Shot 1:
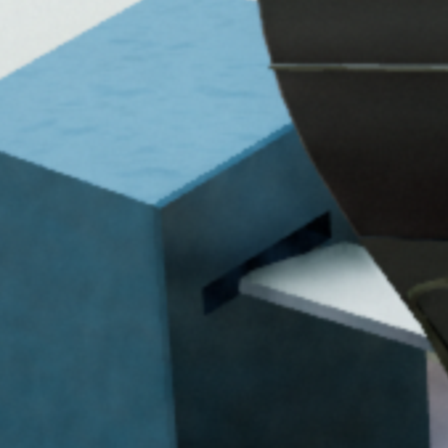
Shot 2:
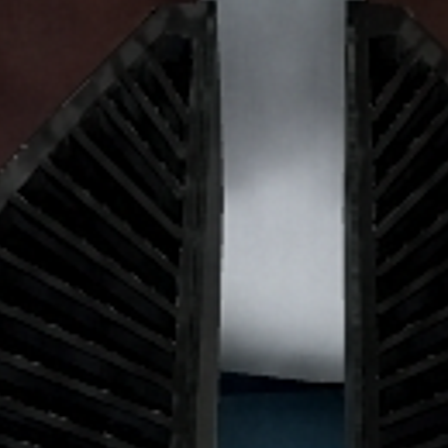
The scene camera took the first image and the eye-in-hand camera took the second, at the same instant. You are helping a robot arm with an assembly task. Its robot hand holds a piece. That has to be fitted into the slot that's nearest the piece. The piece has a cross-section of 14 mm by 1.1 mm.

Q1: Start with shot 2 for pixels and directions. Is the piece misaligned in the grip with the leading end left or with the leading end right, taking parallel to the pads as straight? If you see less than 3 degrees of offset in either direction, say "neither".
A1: neither

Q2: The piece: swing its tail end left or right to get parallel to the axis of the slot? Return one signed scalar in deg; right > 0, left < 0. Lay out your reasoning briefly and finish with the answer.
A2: Leading end at [283, 375]
30 mm back along its center line: [283, 171]
If it were straight, that would be at [305, 171]
The difference has a component of 22.0 px left
At about 10.46 px/mm, that's 22.0 / 10.46 = 2.1 mm
Its tail end leans asin(2.1 / 30) = 4° that way, so its leading end points right
Answer: 4

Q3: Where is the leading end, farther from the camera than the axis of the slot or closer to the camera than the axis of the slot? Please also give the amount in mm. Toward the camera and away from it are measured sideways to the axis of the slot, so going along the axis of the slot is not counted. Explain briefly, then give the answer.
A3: Shot 2: leading end at [283, 375], slot at [282, 383]
Shot 1: leading end at [286, 264], slot at [267, 262]
Let g be the gap along the axis, d the offset away from shot 2's camera, and s the offset to the right in shot 2
s ≈ 0.1 mm
In shot 2 it looks 1.0 mm out along the axis: 0.65 g + 0.76 d = 1.0
In shot 1 it looks -0.4 mm across the axis (down is positive): 0.91 d + 0.42 s = -0.4
Solving: g = 2.1 mm, d = -0.5 mm
Answer: 0.5 mm closer

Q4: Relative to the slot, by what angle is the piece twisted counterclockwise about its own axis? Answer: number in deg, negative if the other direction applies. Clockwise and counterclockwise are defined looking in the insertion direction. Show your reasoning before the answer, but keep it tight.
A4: Across its leading end, its midline runs from [220, 369] to [347, 380]
Matched to the slot, that would run from [220, 380] to [346, 369]
So it's rolled about 13° clockwise
Answer: -13

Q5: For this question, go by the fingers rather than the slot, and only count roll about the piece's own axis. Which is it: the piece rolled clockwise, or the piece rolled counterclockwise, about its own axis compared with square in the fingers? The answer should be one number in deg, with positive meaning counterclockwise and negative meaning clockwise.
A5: -6
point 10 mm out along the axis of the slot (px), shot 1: [367, 298]
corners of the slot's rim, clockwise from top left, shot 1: [202, 288], [329, 209], [331, 237], [203, 316]
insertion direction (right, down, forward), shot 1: [-0.78, -0.29, 0.55]
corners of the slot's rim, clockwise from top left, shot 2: [212, 378], [348, 372], [352, 389], [214, 395]
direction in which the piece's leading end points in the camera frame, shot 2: [-0.01, 0.66, 0.75]
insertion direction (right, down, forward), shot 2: [-0.08, 0.66, 0.74]
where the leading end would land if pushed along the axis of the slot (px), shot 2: [282, 386]
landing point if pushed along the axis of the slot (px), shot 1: [267, 257]
